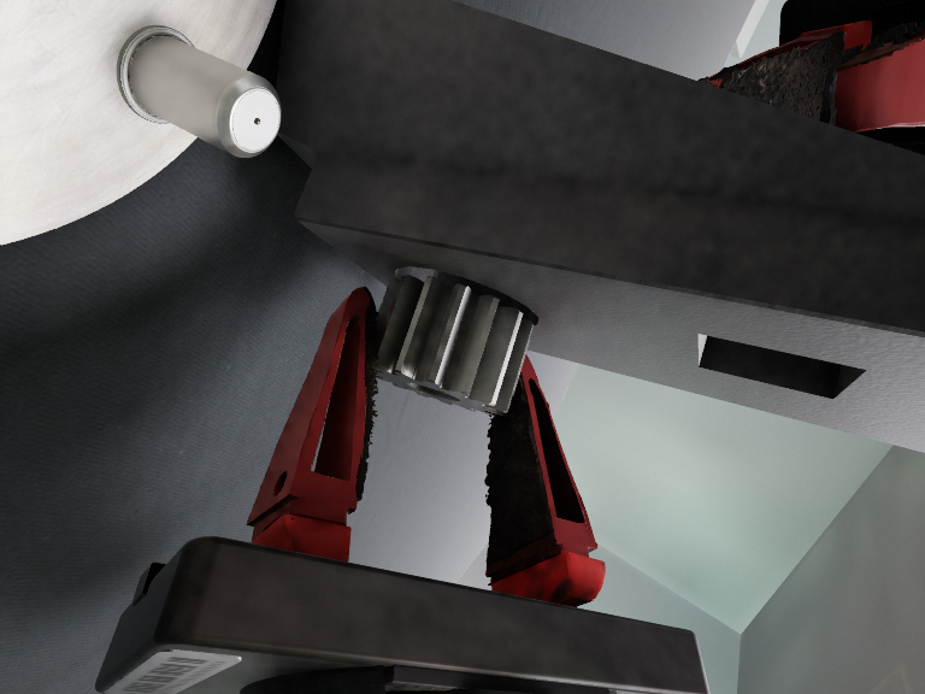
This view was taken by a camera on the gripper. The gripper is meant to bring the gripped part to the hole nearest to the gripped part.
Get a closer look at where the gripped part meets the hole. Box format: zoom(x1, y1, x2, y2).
zoom(310, 180, 580, 450)
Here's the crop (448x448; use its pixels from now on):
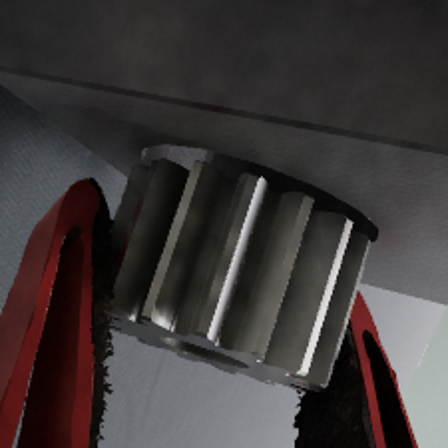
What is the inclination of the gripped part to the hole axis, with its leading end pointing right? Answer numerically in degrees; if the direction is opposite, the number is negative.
-1
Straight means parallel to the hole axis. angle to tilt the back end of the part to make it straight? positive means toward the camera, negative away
-3°
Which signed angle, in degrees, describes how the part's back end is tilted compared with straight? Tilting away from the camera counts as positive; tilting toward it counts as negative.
-3°
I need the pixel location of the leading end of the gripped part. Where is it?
(250, 211)
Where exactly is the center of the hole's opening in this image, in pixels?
(259, 198)
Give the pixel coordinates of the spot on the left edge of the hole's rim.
(140, 156)
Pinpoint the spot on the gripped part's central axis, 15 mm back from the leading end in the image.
(223, 294)
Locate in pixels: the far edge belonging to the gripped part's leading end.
(241, 238)
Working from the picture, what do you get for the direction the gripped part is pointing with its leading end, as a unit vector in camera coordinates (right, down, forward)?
[0.30, -0.93, 0.19]
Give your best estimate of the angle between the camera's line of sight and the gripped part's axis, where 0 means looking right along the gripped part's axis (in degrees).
75
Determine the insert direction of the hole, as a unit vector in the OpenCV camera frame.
[0.32, -0.94, 0.14]
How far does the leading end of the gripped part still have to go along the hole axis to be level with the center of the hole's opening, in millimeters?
3 mm
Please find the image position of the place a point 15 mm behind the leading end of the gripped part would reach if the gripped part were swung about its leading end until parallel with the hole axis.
(221, 294)
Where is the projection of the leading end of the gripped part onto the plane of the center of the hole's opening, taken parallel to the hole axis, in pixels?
(256, 194)
